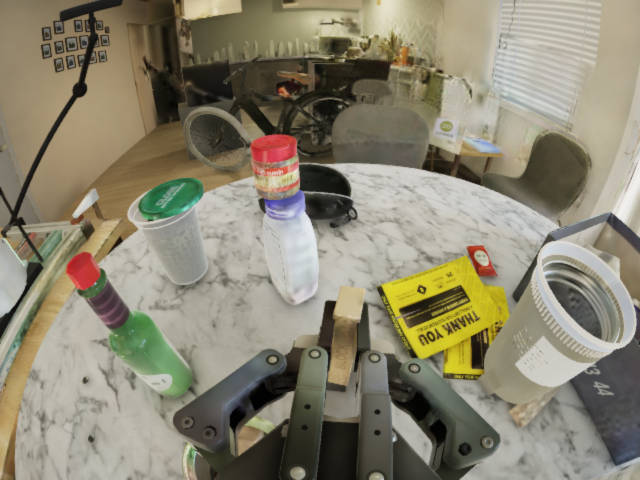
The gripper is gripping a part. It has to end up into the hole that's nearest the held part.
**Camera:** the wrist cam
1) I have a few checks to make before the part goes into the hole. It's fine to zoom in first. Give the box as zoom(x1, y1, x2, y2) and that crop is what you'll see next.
zoom(250, 260, 420, 430)
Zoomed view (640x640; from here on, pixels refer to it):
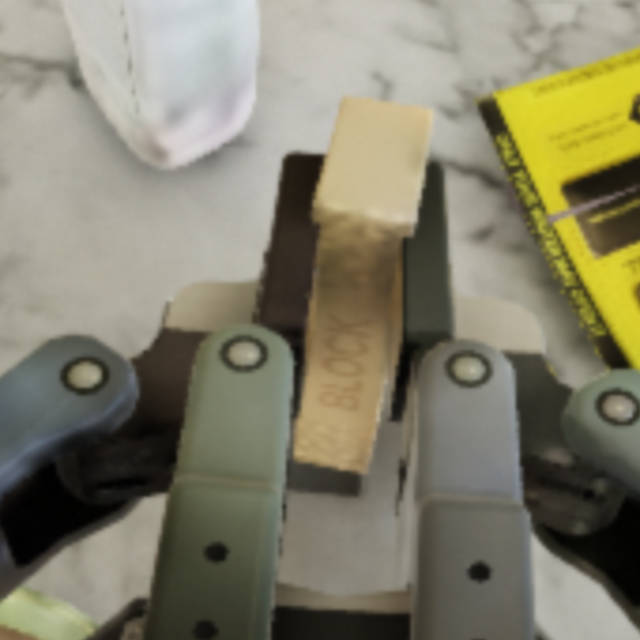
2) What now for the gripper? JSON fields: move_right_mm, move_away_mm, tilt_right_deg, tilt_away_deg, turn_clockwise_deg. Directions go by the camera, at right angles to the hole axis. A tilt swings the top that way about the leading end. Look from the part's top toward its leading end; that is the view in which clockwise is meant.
{"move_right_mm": -3.1, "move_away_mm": 4.2, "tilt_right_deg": 0, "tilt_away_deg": -7, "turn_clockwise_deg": -7}
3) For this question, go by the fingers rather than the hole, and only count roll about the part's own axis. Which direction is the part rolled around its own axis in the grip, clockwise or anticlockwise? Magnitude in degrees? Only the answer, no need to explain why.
Clockwise, 7.6 degrees
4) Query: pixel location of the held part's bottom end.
[341, 416]
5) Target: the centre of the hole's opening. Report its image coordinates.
[324, 429]
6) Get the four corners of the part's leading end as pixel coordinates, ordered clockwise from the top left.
[317, 361], [387, 374], [367, 475], [291, 461]
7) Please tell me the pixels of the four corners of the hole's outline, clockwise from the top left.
[284, 364], [376, 371], [367, 497], [268, 488]
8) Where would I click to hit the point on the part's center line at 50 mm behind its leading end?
[363, 262]
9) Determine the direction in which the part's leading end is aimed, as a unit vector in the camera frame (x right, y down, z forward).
[-0.02, 0.84, 0.54]
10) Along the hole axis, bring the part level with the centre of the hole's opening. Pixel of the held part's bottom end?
[336, 448]
